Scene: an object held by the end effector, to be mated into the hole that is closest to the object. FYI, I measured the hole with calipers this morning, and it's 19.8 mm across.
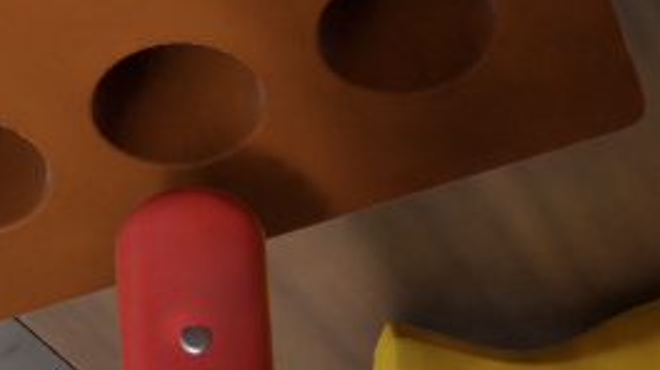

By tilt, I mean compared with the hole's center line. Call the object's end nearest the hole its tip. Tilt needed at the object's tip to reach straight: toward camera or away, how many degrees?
Away, 19°

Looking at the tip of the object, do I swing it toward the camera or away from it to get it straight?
Away

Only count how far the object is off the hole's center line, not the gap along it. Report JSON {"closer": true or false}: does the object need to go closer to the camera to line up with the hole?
{"closer": true}

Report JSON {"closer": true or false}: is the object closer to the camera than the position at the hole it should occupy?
{"closer": false}

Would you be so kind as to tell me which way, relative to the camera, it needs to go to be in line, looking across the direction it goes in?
Toward the camera
